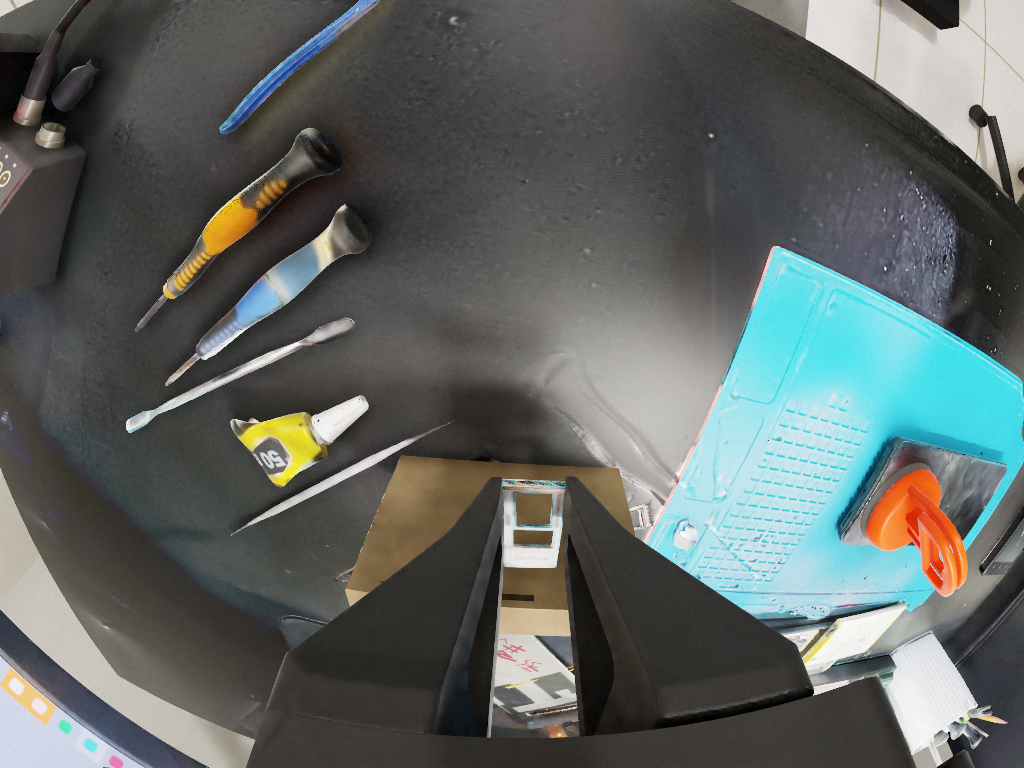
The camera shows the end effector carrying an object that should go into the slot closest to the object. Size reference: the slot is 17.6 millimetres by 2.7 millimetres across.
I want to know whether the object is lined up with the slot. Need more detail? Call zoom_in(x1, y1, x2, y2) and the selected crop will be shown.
zoom_in(400, 430, 620, 650)
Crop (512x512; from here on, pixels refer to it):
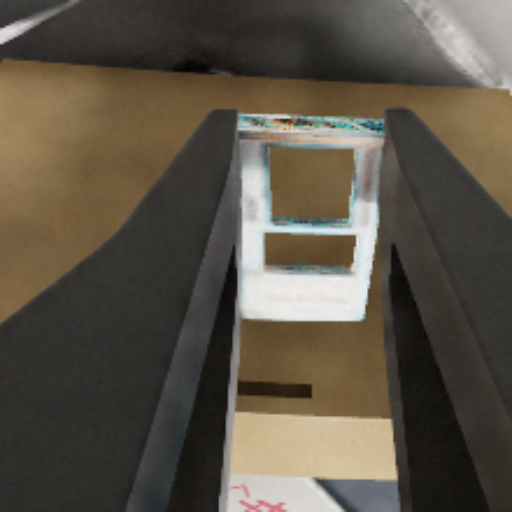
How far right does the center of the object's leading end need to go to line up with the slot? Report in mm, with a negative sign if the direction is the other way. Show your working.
Leading end at (301, 317), slot at (249, 388)
Gap along the axis ≈ 16.5 mm
Pushed straight in, it lands at (293, 394)
Its miss has a component of 44.8 px right
Scale that way ≈ 7.15 px/mm
Offset = 44.8 / 7.15 = 6.3 mm
Answer: -6.3
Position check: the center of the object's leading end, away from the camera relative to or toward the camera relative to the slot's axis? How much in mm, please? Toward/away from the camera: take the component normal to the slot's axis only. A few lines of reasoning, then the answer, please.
Leading end at (301, 317), slot at (249, 388)
Gap along the axis ≈ 16.5 mm
Pushed straight in, it lands at (293, 394)
Its miss has a component of 2.9 px toward the camera
Scale that way ≈ 5.41 px/mm
Offset = 2.9 / 5.41 = 0.5 mm
Answer: Toward, 0.5 mm
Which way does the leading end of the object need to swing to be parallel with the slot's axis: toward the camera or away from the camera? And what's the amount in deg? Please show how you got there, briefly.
If it were straight, the object would be seen about 43° from end-on
It's seen about 33° from end-on
Its back end leans 43 - 33 = 10° toward the camera, so its leading end points away from the camera
Answer: Toward, 10 deg
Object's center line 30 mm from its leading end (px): (314, 169)
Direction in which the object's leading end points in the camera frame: [-0.02, 0.82, 0.57]
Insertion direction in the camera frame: [-0.04, 0.90, 0.43]
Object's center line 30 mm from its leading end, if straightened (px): (318, 140)
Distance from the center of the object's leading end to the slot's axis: 6.3 mm
